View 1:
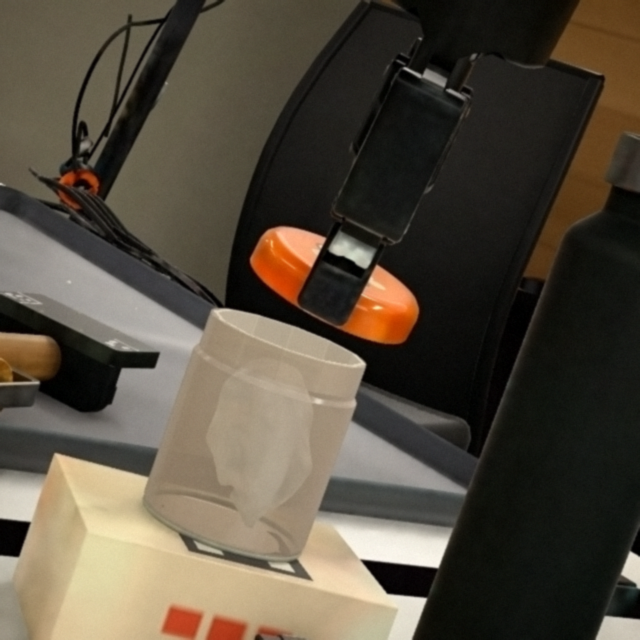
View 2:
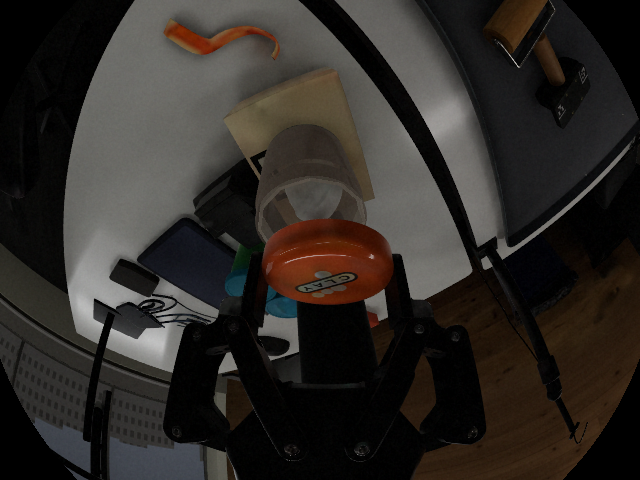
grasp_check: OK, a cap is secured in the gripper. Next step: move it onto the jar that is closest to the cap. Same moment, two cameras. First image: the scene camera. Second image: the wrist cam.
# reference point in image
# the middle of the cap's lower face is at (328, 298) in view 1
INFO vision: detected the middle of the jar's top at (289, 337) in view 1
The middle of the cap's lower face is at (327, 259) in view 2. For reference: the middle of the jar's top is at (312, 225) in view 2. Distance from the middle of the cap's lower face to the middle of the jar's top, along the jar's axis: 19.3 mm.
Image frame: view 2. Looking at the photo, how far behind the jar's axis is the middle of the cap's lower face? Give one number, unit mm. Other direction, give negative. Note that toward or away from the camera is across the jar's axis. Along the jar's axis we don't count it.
10
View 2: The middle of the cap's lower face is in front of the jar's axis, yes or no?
no
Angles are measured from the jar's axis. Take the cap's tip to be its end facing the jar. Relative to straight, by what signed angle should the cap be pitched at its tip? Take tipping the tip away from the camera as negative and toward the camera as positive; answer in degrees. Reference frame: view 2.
-8°
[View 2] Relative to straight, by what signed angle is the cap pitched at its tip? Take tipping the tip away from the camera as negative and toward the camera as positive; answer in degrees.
+8°
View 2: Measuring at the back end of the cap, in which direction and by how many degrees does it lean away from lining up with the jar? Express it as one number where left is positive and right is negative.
+8°
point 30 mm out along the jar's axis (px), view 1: (314, 268)
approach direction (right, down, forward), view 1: [-0.33, 0.93, 0.14]
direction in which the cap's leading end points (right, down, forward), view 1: [-0.45, 0.85, 0.26]
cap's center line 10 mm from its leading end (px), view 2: (327, 275)
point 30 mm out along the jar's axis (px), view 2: (316, 265)
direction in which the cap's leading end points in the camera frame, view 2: [0.03, -0.81, 0.59]
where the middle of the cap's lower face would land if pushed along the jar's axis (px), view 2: (324, 236)
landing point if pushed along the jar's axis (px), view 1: (312, 342)
